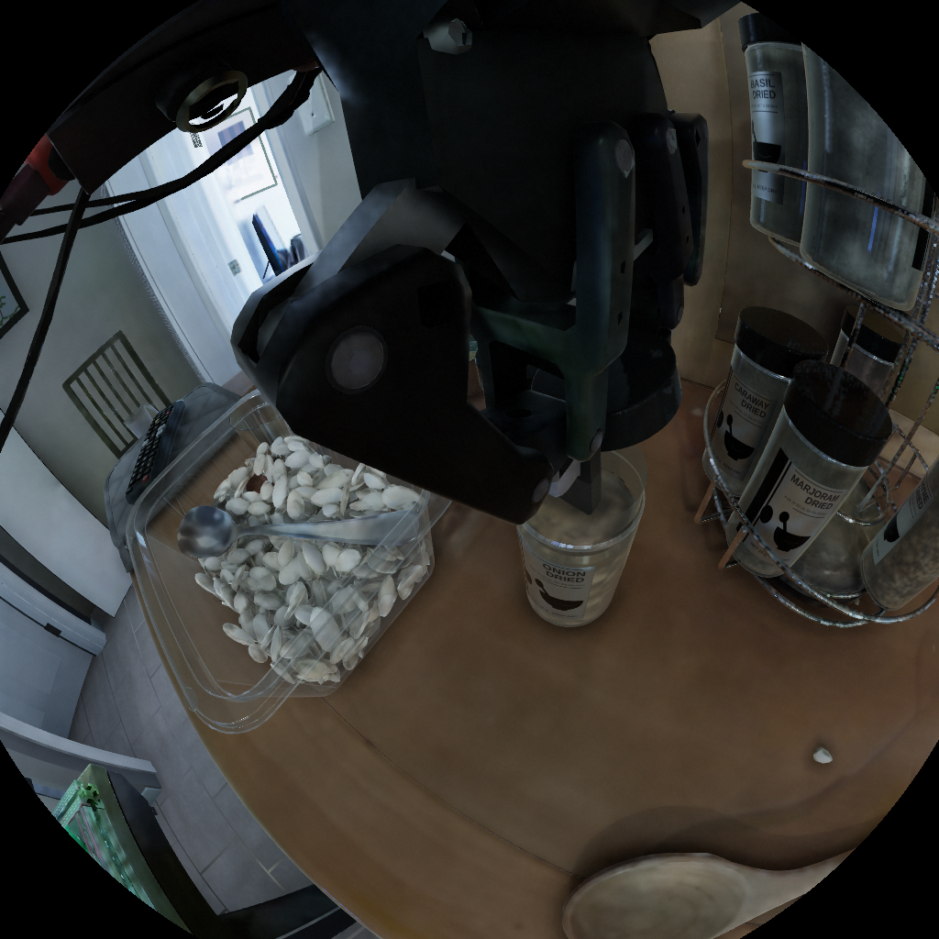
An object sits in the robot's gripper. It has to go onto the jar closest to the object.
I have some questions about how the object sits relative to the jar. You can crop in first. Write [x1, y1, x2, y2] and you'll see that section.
[460, 260, 790, 590]
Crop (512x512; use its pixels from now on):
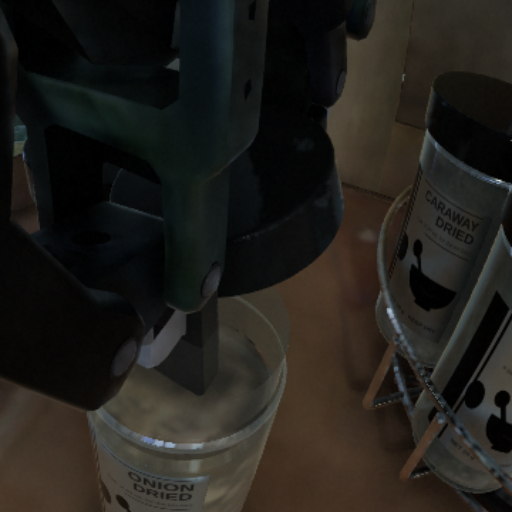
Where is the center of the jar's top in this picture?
x=186, y=317
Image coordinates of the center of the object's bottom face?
x=234, y=215
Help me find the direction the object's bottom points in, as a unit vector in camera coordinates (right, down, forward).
[0.47, 0.64, 0.60]
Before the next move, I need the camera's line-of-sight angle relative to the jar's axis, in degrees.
42
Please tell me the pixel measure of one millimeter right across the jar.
5.3
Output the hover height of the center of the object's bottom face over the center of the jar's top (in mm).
8.8
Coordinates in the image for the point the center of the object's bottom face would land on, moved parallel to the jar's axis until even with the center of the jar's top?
x=231, y=249
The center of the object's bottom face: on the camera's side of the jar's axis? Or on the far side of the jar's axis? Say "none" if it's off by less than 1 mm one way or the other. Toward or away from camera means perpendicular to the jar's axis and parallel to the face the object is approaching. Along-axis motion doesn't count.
Far side
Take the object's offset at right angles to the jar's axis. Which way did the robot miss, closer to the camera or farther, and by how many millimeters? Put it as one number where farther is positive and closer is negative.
+20.1 mm
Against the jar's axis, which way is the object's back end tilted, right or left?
Left
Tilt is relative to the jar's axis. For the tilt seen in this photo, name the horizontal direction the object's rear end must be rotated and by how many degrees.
Right, 18°
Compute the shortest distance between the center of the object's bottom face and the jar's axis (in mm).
21.5
